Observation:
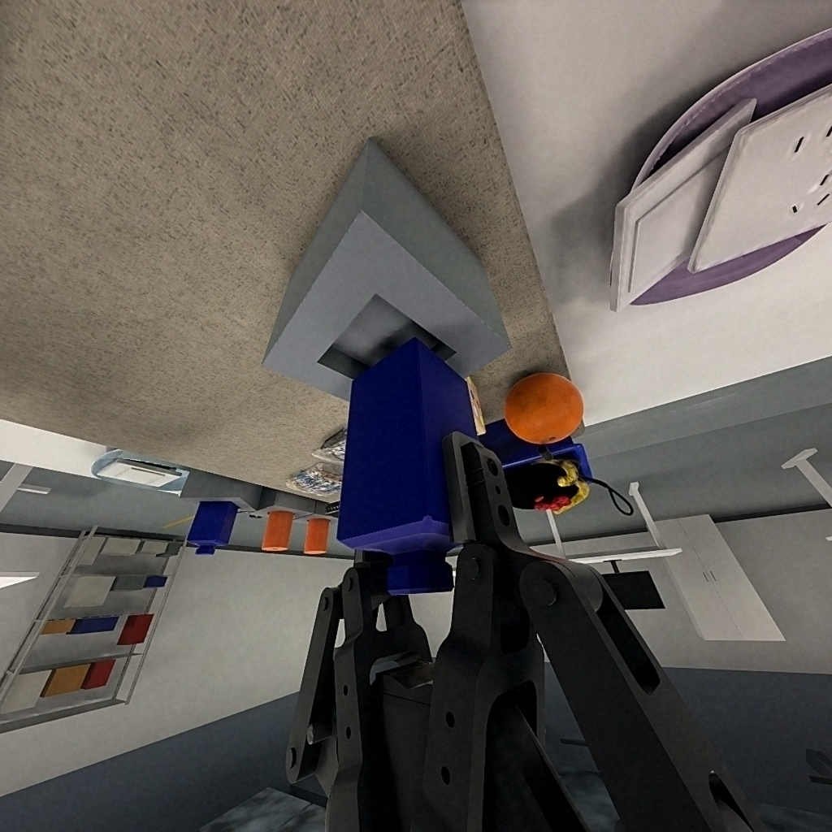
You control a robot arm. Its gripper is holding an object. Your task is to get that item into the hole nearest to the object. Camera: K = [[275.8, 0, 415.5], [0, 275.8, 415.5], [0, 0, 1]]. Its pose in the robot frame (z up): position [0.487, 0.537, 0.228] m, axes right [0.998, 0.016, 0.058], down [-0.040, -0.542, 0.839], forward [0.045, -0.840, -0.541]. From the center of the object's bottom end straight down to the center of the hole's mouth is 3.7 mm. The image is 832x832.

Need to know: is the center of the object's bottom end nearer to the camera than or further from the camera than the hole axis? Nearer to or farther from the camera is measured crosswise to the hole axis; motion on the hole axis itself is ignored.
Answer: further
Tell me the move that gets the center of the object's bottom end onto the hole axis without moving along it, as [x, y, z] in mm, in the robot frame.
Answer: [-11.6, 14.5, 0.0]
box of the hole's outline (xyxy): [316, 292, 457, 399]
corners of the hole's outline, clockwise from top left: [375, 292], [457, 352], [394, 399], [316, 361]
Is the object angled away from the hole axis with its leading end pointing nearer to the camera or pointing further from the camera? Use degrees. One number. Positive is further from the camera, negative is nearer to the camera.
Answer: 0
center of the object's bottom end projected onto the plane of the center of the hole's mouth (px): [410, 375]
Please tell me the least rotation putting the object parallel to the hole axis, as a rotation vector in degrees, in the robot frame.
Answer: [0, 0, 0]
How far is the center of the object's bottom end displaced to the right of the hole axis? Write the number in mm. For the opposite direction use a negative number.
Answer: 12
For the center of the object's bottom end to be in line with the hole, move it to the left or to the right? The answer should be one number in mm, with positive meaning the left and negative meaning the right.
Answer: 12
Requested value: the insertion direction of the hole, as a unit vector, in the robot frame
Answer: [0.00, 0.00, -1.00]
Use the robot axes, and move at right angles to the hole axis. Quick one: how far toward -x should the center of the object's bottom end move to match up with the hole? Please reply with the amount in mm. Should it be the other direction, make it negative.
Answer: 12
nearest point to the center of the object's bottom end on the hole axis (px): [386, 362]
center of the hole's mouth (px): [386, 357]
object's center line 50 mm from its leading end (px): [415, 469]
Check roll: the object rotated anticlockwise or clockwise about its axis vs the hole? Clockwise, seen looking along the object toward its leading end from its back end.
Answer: clockwise
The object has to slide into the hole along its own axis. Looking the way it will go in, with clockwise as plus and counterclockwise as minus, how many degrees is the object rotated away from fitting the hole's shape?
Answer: +6°
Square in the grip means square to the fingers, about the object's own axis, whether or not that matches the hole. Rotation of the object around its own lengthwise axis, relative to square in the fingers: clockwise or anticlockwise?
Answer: clockwise
